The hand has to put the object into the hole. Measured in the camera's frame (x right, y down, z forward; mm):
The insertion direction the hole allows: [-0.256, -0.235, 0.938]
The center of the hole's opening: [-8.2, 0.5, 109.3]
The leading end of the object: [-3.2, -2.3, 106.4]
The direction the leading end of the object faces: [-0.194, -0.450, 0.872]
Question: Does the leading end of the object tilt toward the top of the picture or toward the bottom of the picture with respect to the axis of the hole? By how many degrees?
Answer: 13° up
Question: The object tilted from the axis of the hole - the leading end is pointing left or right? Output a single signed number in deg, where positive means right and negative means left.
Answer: 3
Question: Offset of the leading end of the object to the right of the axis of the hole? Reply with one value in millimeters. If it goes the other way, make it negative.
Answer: 4.2
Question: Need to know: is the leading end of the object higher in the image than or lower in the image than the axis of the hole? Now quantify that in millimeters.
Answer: 3.5 mm higher
